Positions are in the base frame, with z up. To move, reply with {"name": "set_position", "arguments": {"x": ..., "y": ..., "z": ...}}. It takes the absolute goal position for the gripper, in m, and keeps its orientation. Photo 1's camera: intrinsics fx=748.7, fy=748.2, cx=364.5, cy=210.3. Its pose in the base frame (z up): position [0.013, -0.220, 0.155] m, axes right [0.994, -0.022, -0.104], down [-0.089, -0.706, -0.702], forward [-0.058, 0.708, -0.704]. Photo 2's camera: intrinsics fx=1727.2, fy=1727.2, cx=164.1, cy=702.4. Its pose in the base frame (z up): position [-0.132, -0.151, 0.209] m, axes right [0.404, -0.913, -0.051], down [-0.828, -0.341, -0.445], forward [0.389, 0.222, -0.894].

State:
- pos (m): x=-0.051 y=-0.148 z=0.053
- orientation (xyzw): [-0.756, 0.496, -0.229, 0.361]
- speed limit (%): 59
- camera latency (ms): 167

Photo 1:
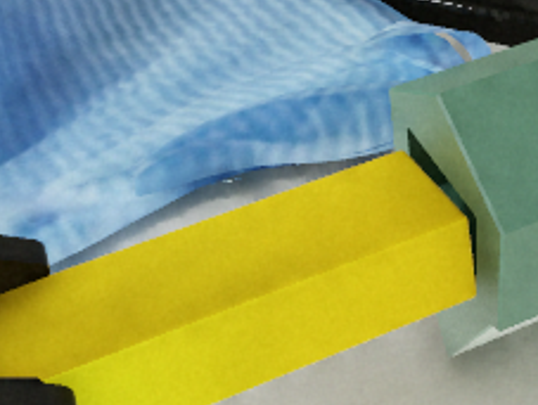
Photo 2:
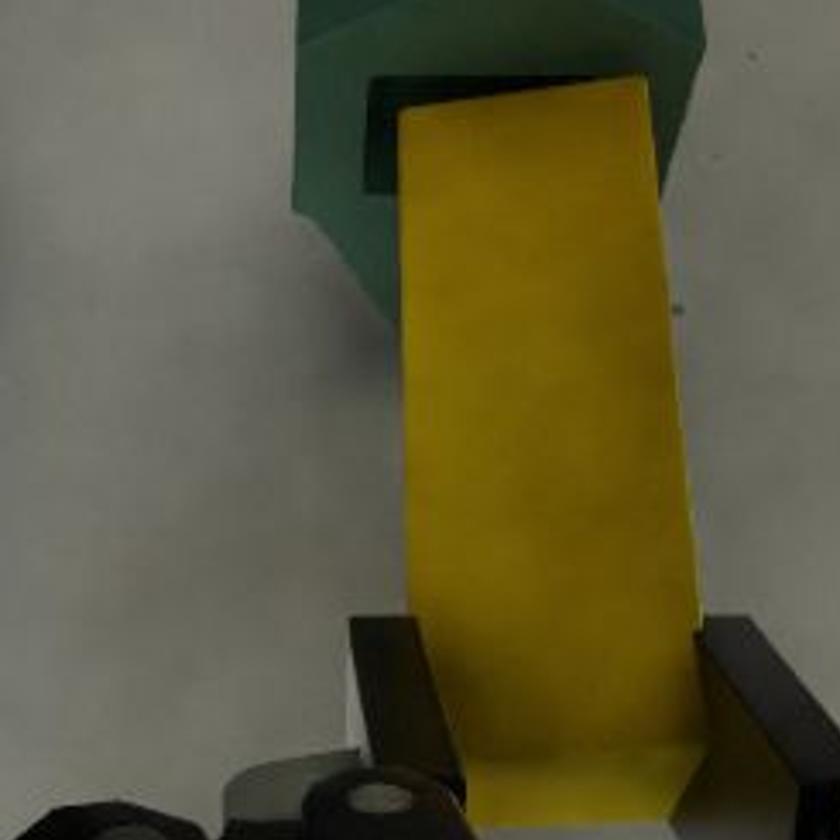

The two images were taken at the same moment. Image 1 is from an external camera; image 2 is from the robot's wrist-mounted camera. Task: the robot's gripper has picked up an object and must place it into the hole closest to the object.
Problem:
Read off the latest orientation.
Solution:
[-0.756, 0.496, -0.229, 0.361]
